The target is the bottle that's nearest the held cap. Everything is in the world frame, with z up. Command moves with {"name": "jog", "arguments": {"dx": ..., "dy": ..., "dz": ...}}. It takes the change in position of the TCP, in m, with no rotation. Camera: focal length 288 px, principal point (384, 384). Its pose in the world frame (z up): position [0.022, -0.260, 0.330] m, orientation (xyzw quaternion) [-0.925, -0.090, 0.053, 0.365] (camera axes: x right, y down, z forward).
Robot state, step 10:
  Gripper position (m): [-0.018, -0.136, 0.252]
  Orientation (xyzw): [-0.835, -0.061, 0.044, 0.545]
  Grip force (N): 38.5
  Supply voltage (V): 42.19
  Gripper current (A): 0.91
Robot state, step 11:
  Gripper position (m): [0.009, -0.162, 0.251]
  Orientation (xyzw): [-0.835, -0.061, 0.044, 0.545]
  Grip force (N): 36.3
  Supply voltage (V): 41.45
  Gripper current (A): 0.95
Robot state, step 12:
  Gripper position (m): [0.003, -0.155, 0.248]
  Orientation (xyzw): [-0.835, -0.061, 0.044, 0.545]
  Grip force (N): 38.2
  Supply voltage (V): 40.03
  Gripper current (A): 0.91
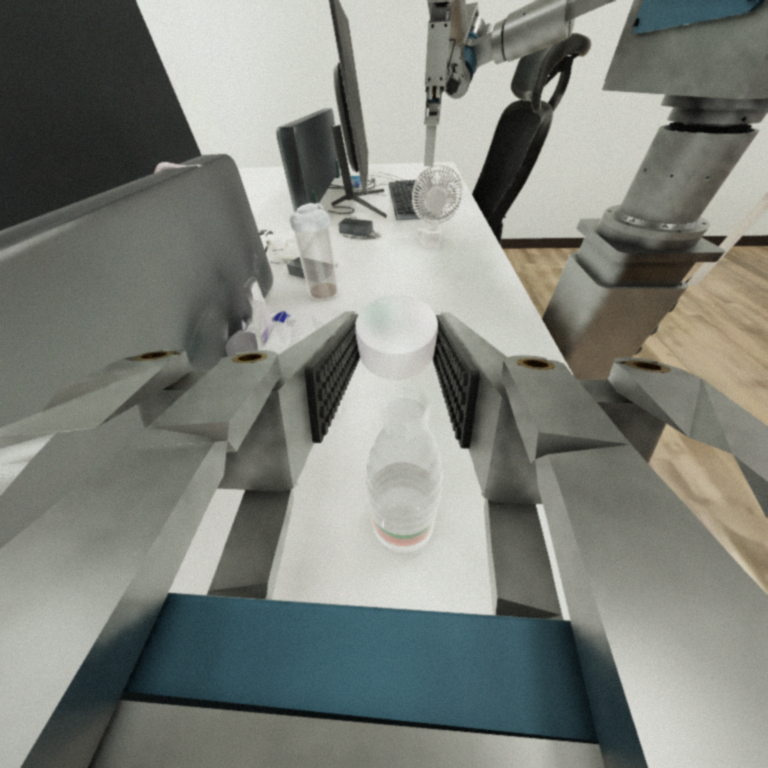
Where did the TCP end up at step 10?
[-0.018, -0.136, 0.252]
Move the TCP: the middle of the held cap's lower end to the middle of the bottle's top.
{"name": "jog", "arguments": {"dx": 0.005, "dy": 0.001, "dz": -0.037}}
